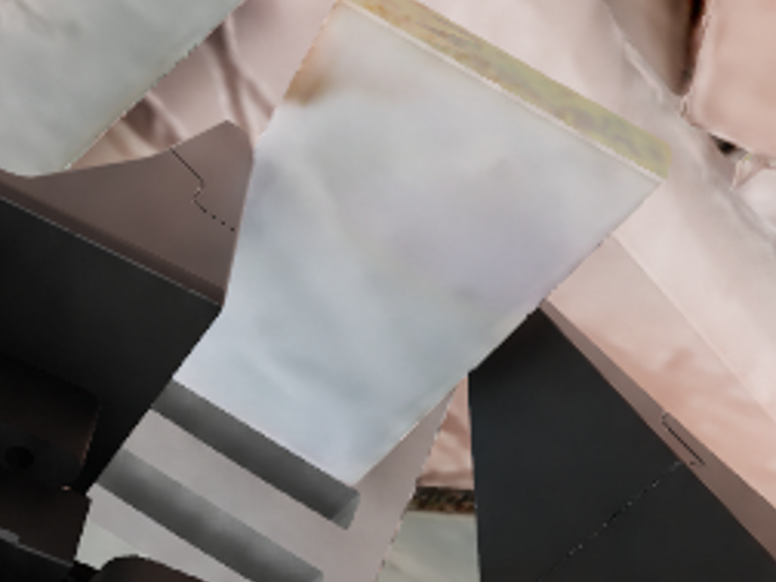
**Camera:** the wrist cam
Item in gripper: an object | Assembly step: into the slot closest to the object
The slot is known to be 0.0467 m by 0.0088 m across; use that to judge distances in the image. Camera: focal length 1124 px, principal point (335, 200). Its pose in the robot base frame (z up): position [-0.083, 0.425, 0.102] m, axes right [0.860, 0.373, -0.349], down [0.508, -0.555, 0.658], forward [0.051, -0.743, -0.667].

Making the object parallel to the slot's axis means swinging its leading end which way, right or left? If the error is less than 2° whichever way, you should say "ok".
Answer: ok
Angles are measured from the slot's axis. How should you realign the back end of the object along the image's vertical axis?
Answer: Tilt it up
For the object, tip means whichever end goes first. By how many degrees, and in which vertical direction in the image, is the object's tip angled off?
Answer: 2° up
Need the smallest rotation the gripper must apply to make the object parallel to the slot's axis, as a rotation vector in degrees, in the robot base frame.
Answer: [-2, 0, -1]
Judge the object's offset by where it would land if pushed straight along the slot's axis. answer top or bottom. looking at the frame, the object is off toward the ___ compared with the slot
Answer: top
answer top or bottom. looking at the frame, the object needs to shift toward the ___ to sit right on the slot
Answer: bottom
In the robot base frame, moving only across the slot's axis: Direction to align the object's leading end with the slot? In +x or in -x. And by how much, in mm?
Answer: +x, 4.5 mm
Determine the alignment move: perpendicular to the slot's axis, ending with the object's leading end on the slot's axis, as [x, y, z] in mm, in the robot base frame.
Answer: [4.5, 0.0, 0.5]
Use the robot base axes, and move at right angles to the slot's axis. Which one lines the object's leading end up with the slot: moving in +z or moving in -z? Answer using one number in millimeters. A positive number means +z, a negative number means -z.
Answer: 0.5
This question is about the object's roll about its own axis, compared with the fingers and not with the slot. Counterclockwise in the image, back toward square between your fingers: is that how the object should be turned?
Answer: Yes
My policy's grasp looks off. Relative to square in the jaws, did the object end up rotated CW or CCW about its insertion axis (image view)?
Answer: CW
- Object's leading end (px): (252, 409)
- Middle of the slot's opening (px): (252, 449)
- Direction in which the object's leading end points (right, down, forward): [-0.35, 0.54, 0.77]
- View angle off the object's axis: 29°
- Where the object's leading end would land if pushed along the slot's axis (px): (233, 435)
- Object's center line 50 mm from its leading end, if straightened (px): (358, 270)
